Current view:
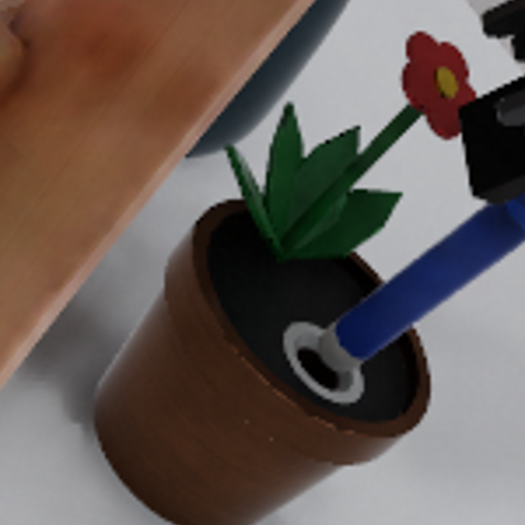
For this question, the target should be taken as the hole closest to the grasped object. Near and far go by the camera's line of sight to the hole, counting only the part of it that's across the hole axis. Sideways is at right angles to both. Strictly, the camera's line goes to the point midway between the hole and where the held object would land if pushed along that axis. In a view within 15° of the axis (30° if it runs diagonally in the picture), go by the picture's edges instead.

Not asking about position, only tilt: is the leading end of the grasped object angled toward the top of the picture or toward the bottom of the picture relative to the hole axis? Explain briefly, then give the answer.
Leading end at (332, 354)
50 mm back along its center line: (495, 230)
If it were straight, that would be at (485, 207)
The difference has a component of 23.1 px toward the bottom of the picture
At about 5.04 px/mm, that's 23.1 / 5.04 = 4.6 mm
Its rear end leans asin(4.6 / 50) = 5° that way, so its leading end points toward the top of the picture
Answer: Up
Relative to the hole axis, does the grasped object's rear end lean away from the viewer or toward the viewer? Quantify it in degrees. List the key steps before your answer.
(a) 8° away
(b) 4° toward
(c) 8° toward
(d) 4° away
If it were straight, the grasped object would be seen about 58° from end-on
It's seen about 54° from end-on
Its rear end leans 58 - 54 = 4° toward the viewer, so its leading end points away from the viewer
Answer: b
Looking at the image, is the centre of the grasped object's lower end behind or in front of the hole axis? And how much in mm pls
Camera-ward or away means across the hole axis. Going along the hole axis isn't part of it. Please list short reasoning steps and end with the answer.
Leading end at (332, 354), hole at (324, 362)
Gap along the axis ≈ 3.1 mm
Pushed straight in, it lands at (323, 362)
Its miss has a component of 0.5 px toward the viewer
Scale that way ≈ 2.43 px/mm
Offset = 0.5 / 2.43 = 0.2 mm
Answer: In front, 0.2 mm
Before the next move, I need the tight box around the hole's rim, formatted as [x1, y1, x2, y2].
[296, 335, 351, 390]
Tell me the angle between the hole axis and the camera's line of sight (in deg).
58°
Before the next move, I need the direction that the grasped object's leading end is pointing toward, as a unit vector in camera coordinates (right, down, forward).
[-0.65, 0.48, 0.59]
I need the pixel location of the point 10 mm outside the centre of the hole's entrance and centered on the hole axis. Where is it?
(352, 335)
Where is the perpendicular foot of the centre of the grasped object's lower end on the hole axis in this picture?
(332, 354)
